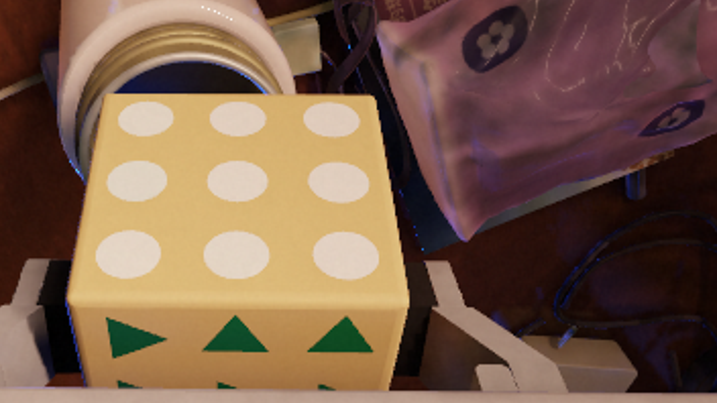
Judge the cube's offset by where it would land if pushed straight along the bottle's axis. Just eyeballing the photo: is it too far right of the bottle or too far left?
It's too far right.
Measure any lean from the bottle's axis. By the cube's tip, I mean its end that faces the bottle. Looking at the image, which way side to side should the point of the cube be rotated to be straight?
Left
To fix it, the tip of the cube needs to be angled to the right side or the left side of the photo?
It needs to be angled to the left side.
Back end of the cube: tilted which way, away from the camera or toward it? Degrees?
Away from the camera, 10°
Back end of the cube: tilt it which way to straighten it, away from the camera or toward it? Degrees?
Toward the camera, 10°
